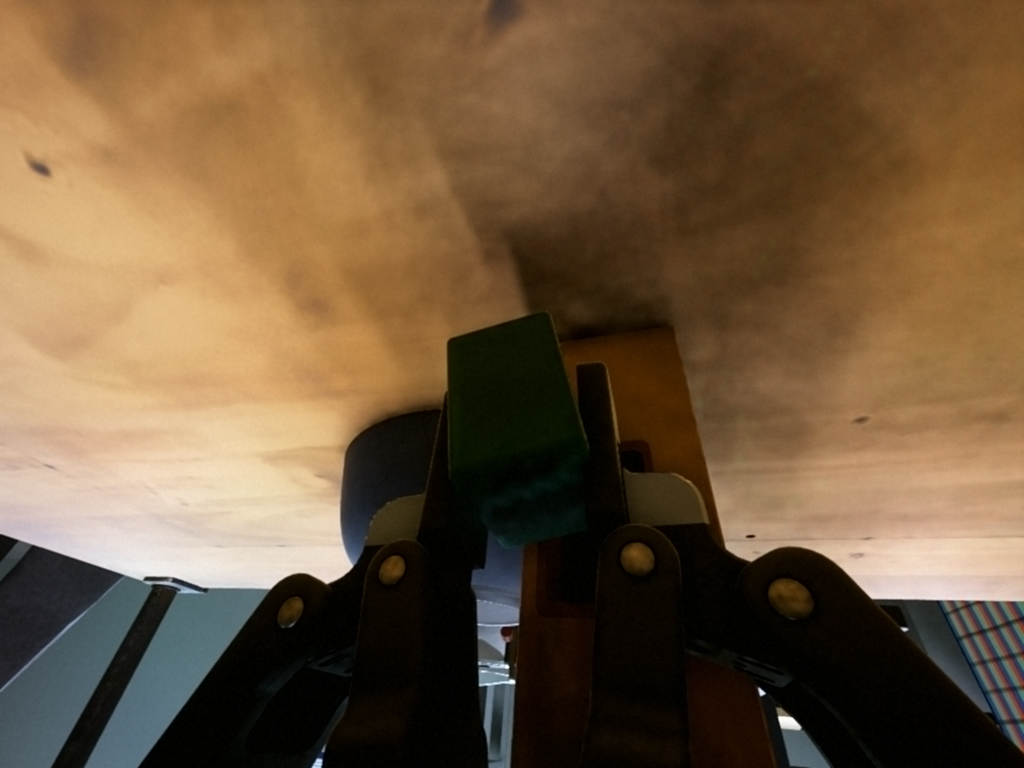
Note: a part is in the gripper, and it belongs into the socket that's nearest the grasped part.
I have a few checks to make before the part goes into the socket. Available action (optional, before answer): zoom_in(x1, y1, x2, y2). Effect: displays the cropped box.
zoom_in(370, 320, 710, 660)
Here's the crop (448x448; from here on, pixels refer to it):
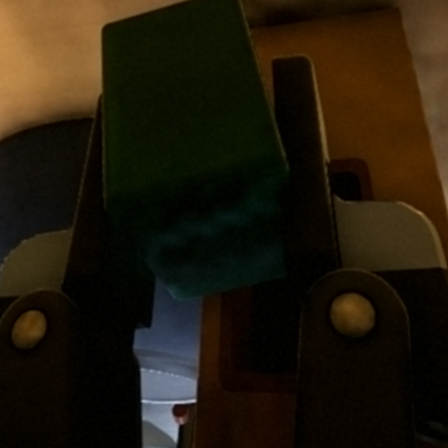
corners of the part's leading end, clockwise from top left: (158, 134), (267, 105), (315, 273), (175, 305)
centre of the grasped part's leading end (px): (226, 195)
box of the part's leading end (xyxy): [158, 105, 315, 305]
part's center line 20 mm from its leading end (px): (201, 139)
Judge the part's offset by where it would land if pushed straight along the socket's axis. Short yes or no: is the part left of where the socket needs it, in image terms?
Yes
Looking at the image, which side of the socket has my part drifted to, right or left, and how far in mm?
Left, 8 mm
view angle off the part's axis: 32 deg
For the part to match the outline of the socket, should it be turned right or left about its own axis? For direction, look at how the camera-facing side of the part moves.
left
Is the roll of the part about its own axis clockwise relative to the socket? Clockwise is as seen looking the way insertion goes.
no
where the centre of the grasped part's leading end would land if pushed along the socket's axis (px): (240, 224)
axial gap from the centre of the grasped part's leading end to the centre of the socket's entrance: 13 mm
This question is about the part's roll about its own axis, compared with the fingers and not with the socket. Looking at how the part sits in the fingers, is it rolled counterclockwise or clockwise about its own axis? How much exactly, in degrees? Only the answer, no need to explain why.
10 deg counterclockwise
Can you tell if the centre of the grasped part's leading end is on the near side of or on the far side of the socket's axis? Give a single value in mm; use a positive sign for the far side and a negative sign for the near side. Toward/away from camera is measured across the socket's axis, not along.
13
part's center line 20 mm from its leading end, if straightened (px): (200, 140)
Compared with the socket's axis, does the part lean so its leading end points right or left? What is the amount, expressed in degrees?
1 deg left
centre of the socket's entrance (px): (299, 263)
